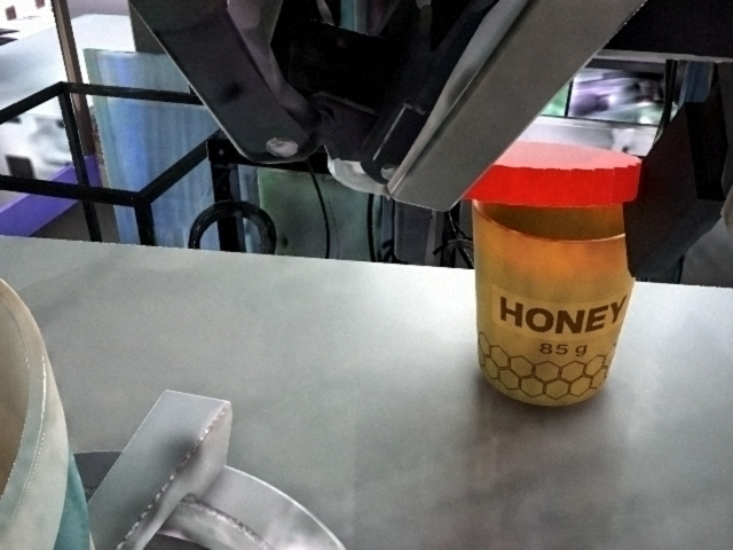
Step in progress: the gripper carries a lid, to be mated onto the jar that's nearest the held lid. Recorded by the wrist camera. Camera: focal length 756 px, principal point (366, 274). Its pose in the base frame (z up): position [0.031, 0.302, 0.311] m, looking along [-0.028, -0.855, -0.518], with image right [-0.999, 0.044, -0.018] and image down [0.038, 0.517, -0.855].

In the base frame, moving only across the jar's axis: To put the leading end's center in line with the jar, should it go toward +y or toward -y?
-y
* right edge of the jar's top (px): (655, 208)
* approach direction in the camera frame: [0.02, 0.86, 0.52]
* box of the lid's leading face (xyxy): [415, 169, 638, 208]
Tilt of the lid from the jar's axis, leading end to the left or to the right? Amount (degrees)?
1 deg right
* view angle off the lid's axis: 81 deg
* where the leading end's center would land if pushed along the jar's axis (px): (520, 228)
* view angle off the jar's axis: 65 deg
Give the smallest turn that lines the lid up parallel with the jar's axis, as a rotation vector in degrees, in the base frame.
[-15, 4, 0]
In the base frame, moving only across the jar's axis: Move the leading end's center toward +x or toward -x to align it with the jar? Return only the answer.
-x
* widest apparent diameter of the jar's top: 184 px
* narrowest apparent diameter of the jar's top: 76 px
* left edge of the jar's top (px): (471, 192)
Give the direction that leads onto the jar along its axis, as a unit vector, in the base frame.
[0.00, 0.00, -1.00]
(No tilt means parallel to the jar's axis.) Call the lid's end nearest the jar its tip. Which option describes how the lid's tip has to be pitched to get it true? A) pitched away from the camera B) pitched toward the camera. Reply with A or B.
A
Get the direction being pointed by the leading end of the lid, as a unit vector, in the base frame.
[0.06, 0.25, -0.97]
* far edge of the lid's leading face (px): (528, 170)
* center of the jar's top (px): (561, 200)
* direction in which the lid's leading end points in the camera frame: [-0.03, 0.96, 0.28]
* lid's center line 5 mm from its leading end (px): (526, 164)
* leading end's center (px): (524, 186)
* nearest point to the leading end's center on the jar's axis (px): (566, 160)
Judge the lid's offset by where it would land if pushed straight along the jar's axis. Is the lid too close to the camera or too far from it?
Too close
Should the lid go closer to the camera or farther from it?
Farther
